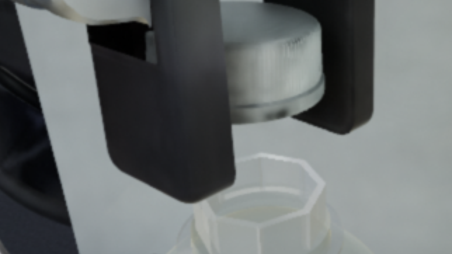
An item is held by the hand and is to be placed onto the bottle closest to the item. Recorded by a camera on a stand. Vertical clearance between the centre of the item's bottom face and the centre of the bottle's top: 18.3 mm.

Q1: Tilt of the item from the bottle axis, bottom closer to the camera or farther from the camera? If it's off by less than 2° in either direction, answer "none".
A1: Closer
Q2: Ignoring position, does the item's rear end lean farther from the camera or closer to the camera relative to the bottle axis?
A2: Farther
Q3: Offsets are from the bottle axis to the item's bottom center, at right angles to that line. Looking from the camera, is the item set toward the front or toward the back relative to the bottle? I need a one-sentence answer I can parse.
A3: It is set toward the back.
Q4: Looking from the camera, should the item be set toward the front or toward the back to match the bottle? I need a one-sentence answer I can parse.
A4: It should be set toward the front.
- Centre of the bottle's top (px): (260, 187)
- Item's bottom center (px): (238, 90)
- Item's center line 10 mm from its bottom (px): (235, 32)
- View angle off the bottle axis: 55°
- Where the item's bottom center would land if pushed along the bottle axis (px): (244, 179)
